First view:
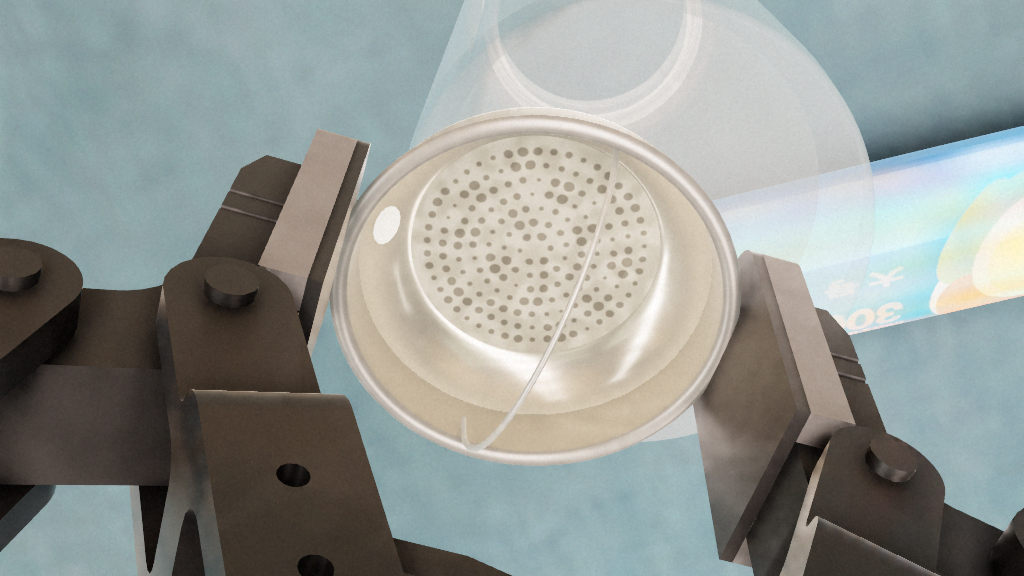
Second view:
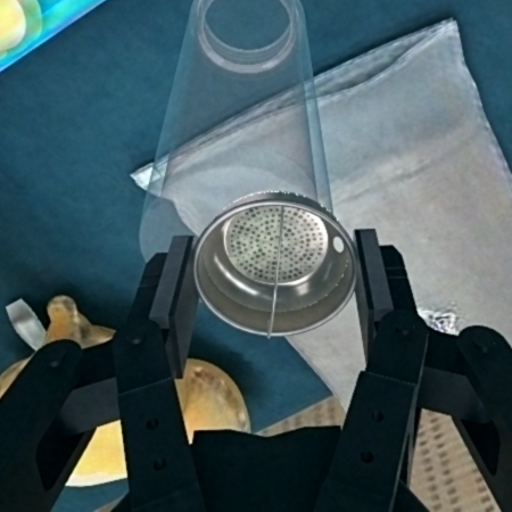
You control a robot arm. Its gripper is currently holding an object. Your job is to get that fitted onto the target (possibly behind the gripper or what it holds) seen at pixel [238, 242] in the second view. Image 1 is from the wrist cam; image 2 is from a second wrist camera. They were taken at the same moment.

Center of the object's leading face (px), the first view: (535,248)
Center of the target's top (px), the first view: (635,234)
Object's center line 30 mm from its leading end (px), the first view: (532,377)
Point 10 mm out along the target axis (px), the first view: (640,259)
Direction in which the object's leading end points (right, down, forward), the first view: [0.03, -0.52, 0.85]
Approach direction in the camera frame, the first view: [0.02, -0.38, 0.93]
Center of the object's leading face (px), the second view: (276,241)
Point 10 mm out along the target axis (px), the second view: (237,265)
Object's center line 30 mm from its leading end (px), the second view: (273,307)
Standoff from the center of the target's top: 5 mm
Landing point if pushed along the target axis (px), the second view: (276,230)
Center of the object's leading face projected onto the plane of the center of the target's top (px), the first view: (535,236)
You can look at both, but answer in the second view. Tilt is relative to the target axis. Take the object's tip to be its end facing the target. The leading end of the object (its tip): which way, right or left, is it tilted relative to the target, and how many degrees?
Right, 3°
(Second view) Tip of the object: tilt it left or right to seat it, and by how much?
Left by 3°
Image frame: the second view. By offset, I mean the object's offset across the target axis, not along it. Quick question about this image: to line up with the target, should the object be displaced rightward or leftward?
It should be displaced leftward.
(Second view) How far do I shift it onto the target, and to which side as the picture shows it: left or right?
13 mm to the left
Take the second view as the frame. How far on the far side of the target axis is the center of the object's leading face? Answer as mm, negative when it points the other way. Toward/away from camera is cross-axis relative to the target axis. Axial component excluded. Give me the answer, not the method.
-5
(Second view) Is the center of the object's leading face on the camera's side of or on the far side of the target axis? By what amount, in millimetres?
Camera's side, 5 mm
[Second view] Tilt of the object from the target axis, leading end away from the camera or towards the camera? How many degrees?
Away, 9°
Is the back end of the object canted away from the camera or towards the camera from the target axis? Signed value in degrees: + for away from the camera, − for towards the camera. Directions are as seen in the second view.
-9
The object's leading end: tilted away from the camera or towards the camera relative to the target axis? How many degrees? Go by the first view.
Towards, 9°
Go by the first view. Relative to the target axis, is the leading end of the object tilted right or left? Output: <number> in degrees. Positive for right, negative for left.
1
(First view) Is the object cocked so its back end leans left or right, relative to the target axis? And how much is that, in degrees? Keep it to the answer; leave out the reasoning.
Left, 1°
